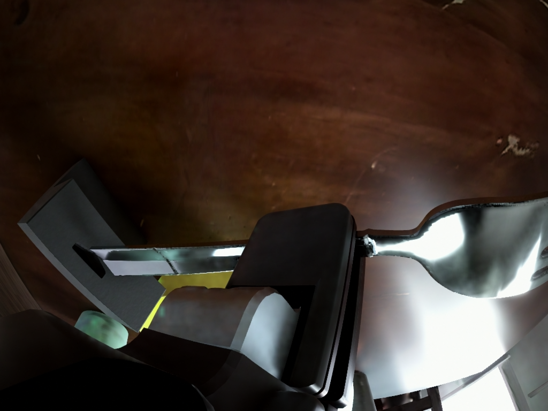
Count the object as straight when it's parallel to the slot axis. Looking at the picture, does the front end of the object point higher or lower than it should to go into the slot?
lower
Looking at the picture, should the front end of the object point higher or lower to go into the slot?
higher
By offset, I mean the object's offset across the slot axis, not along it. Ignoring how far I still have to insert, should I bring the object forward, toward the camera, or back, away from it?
I should bring it forward.
